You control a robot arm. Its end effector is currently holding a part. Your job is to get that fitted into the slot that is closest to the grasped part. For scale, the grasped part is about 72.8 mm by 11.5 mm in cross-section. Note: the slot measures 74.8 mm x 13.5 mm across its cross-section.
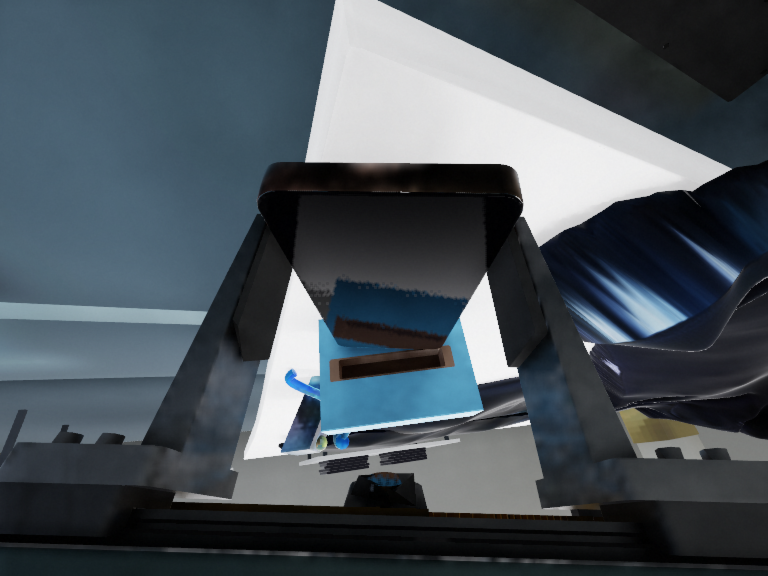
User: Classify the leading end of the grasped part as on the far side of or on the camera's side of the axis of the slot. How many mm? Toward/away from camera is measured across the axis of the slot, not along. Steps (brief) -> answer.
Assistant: Leading end at (389,340), slot at (391,363)
Gap along the axis ≈ 4.3 mm
Pushed straight in, it lands at (389,342)
Its miss has a component of 20.4 px away from the camera
Scale that way ≈ 1.35 px/mm
Offset = 20.4 / 1.35 = 15.1 mm
Answer: 15.1 mm to the far side
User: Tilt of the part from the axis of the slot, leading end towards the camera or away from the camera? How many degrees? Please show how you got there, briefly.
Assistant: If it were straight, the part would be seen about 19° from end-on
It's seen about 15° from end-on
Its tail end leans 19 - 15 = 4° towards the camera, so its leading end points away from the camera
Answer: 4° away
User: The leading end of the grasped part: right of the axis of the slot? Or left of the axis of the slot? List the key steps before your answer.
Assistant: Leading end at (389,340), slot at (391,363)
Gap along the axis ≈ 4.3 mm
Pushed straight in, it lands at (389,342)
Its miss has a component of 2.9 px left
Scale that way ≈ 1.39 px/mm
Offset = 2.9 / 1.39 = 2.1 mm
Answer: left
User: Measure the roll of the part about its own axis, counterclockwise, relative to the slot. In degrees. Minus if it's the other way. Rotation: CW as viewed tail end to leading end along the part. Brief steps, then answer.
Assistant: Across its leading end, its midline runs from (343,339) to (436,341)
Matched to the slot, that would run from (343,346) to (435,334)
So it's rolled about 9° clockwise
Answer: -9
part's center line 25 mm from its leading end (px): (389,330)
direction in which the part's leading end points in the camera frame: [0.02, 0.42, 0.91]
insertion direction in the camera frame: [0.01, 0.48, 0.88]
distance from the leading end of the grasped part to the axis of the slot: 15.2 mm
